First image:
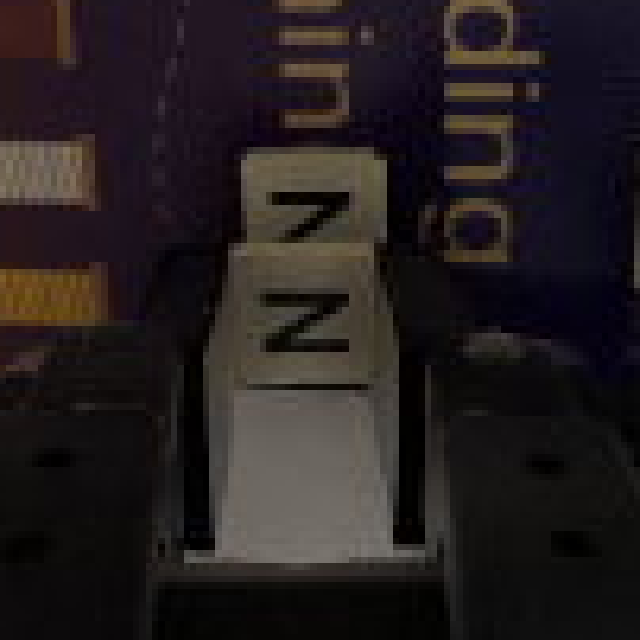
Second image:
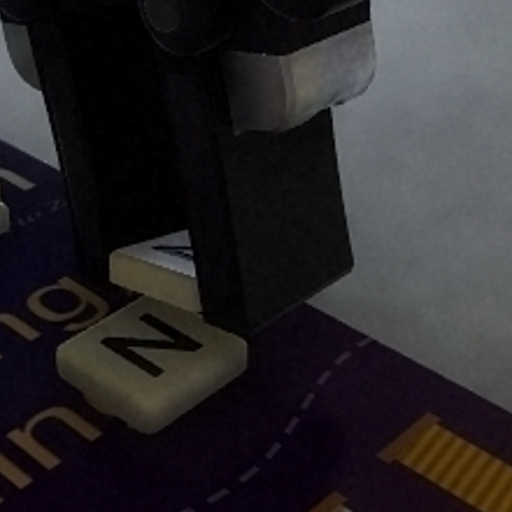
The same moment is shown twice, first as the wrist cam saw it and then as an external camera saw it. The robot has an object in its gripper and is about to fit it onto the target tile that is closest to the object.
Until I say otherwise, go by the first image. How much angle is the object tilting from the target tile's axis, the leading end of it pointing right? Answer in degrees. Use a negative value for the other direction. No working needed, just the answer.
-12
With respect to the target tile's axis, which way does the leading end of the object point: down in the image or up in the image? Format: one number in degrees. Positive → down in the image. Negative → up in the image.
-10
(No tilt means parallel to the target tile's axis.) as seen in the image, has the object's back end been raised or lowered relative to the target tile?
it's been lowered.
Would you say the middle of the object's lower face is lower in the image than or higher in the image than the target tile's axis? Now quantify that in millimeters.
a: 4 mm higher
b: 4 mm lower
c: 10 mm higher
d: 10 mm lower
d
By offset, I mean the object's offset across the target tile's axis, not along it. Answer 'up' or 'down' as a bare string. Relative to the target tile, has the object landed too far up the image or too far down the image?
down
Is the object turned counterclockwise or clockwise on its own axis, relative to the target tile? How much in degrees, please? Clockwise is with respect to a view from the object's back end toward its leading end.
3° clockwise
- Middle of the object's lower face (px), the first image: [304, 306]
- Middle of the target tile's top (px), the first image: [311, 225]
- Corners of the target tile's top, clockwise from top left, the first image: [238, 153], [381, 154], [383, 295], [245, 292]
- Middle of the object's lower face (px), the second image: [203, 279]
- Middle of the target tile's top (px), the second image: [151, 343]
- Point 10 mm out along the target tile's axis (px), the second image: [148, 281]
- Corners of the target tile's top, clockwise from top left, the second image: [49, 346], [155, 284], [253, 340], [147, 412]
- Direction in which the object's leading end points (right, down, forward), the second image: [0.03, 0.99, 0.14]
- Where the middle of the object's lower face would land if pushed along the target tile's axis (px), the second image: [204, 311]
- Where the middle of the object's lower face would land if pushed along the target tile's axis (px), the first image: [312, 294]
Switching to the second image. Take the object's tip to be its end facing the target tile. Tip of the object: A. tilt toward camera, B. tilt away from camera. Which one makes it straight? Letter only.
B
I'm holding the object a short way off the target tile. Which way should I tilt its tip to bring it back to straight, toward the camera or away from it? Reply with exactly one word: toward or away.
away
